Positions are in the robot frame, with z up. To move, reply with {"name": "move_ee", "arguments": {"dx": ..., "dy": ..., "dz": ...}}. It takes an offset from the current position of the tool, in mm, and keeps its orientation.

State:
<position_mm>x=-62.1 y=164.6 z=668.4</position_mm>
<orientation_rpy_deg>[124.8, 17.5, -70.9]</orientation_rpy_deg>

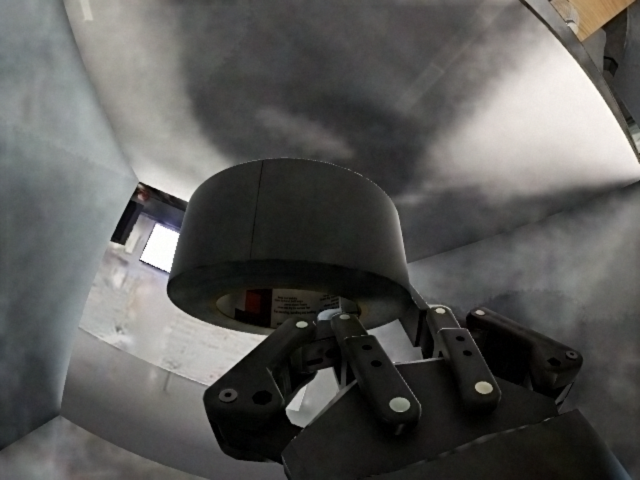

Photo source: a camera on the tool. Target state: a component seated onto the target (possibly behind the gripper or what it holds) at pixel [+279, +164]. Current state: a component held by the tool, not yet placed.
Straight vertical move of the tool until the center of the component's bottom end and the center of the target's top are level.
{"name": "move_ee", "arguments": {"dx": 0.0, "dy": 0.0, "dz": -36.7}}

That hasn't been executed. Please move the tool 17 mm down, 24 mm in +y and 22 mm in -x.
{"name": "move_ee", "arguments": {"dx": -22.0, "dy": 24.0, "dz": -17.0}}
